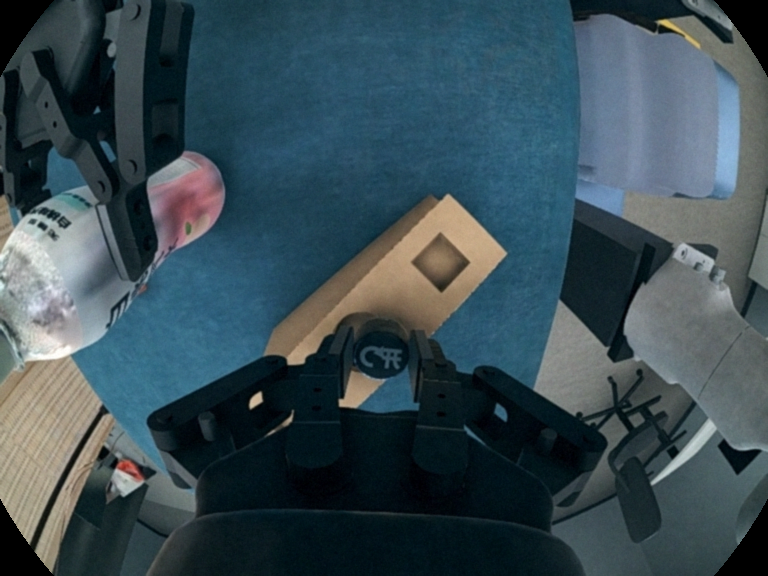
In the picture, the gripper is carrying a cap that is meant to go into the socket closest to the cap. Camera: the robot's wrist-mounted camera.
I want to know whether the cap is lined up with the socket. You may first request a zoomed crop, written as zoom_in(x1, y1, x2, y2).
zoom_in(300, 270, 450, 420)
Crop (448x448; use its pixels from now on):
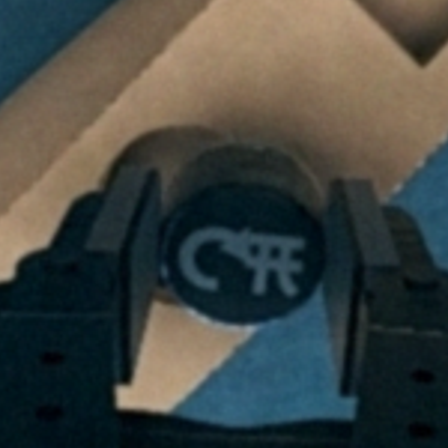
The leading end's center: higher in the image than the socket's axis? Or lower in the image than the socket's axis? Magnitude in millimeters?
1.8 mm higher
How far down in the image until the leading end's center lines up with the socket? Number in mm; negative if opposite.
1.8
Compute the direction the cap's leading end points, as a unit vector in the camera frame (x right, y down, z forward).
[0.01, -0.28, 0.96]
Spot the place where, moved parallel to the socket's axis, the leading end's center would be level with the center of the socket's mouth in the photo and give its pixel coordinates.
[243, 208]
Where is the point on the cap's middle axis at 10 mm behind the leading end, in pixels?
[242, 237]
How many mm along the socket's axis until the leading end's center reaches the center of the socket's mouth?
Hard to tell from nearly end-on: roughly 0 to 8 mm. A look from the side would help.
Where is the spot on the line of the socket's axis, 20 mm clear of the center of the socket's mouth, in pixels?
[176, 236]
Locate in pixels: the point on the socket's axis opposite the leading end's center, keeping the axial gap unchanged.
[182, 221]
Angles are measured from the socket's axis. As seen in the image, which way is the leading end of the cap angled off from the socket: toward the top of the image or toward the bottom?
top
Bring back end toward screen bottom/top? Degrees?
Toward screen top, 17°
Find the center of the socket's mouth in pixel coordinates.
[184, 217]
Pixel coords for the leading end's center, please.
[243, 212]
